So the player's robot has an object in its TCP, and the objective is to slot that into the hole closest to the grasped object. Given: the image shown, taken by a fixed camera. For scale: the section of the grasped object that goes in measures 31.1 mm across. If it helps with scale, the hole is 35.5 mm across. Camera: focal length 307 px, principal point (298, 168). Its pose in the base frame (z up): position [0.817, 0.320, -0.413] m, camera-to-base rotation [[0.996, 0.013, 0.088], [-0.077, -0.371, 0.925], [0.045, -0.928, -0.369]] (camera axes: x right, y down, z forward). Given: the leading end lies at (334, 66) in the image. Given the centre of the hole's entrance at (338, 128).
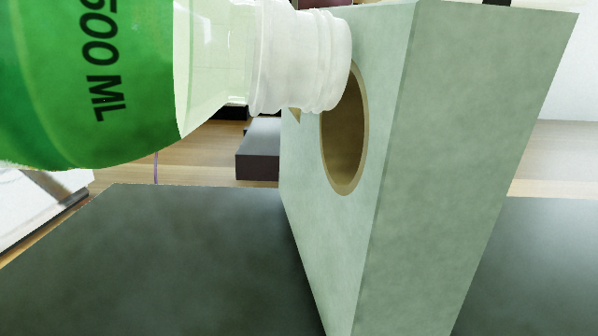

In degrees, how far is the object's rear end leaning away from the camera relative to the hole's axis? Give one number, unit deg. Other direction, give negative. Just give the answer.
-1

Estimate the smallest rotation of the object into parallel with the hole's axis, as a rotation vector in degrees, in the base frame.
[1, -5, 0]

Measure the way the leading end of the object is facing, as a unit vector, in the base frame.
[0.98, 0.15, -0.09]

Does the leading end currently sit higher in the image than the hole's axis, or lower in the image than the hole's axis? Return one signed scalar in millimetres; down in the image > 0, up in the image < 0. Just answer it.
-18

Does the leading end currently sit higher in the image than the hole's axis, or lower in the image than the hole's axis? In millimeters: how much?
higher, 18 mm

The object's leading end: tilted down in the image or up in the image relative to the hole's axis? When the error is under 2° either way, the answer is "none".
down

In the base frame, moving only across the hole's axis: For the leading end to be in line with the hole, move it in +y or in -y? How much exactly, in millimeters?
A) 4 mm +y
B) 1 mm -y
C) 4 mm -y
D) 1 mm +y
C
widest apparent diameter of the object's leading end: 92 px
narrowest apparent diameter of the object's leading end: 30 px
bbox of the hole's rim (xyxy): [321, 66, 364, 186]
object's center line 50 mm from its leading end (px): (145, 41)
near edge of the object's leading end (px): (351, 62)
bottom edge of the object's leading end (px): (329, 110)
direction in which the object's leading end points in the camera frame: [0.96, 0.04, 0.26]
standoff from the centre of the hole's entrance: 2 mm
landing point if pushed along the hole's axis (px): (340, 66)
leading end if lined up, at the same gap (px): (333, 128)
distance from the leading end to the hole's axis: 18 mm
